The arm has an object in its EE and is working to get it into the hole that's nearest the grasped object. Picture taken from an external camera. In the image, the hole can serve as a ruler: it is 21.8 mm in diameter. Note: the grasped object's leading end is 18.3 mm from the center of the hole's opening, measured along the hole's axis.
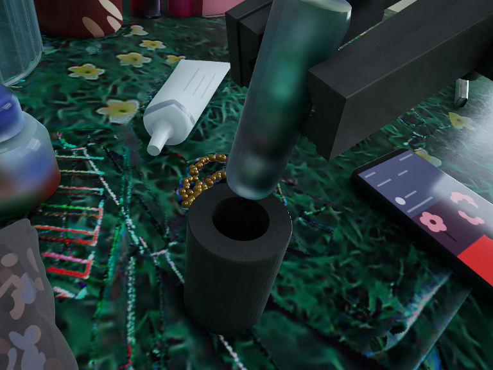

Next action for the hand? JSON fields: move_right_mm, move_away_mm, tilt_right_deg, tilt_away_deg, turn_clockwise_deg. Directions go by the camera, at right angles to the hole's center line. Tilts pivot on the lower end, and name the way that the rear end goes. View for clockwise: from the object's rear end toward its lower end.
{"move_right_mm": -0.5, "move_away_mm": -0.1, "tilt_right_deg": -6, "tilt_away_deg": 2, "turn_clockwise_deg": 0}
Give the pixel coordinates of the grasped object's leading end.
[249, 181]
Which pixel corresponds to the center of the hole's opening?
[240, 217]
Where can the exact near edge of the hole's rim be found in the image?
[236, 240]
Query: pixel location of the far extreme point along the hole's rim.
[245, 197]
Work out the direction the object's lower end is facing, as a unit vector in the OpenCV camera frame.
[-0.24, 0.68, 0.69]
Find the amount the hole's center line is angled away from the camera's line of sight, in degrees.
42
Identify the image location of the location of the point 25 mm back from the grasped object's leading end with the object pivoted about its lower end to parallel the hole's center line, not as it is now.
[263, 118]
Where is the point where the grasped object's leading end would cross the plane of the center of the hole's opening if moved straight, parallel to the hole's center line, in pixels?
[242, 217]
